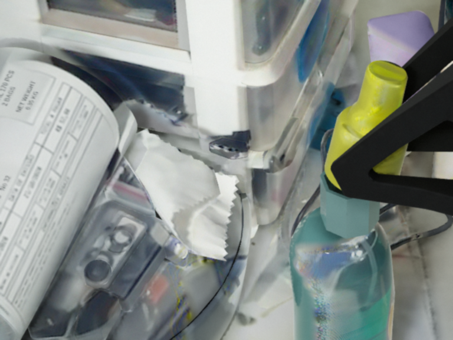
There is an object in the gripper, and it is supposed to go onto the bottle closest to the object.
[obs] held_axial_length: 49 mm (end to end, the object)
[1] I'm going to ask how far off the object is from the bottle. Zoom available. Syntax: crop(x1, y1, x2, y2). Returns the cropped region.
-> crop(233, 30, 453, 250)
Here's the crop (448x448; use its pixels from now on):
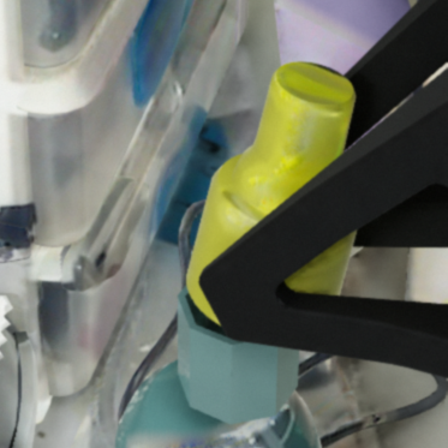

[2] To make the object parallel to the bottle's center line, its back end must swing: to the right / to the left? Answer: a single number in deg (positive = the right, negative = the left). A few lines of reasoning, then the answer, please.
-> Leading end at (259, 297)
30 mm back along its center line: (293, 168)
If it were straight, that would be at (262, 180)
The difference has a component of 31.0 px to the right
At about 5.48 px/mm, that's 31.0 / 5.48 = 5.7 mm
Its back end leans asin(5.7 / 30) = 11° that way, so its leading end points to the left
=> -11

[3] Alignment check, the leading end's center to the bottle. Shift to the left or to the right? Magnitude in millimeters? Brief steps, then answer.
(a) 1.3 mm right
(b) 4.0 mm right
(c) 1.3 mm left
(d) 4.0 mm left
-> Leading end at (259, 297), bottle at (238, 300)
Gap along the axis ≈ 3.4 mm
Pushed straight on, it lands at (259, 310)
Its miss has a component of 20.7 px to the right
Scale that way ≈ 5.23 px/mm
Offset = 20.7 / 5.23 = 4.0 mm
=> d

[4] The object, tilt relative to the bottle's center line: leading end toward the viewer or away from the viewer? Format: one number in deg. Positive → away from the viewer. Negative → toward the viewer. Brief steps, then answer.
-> If it were straight, the object would be seen about 46° from end-on
It's seen about 55° from end-on
Its back end leans 55 - 46 = 9° away from the viewer, so its leading end points toward the viewer
=> -9

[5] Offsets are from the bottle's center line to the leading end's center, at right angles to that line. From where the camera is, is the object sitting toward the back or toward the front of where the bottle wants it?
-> front
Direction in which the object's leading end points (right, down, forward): [-0.15, 0.79, 0.59]
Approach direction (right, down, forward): [0.06, 0.72, 0.70]
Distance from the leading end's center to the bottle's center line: 4.6 mm
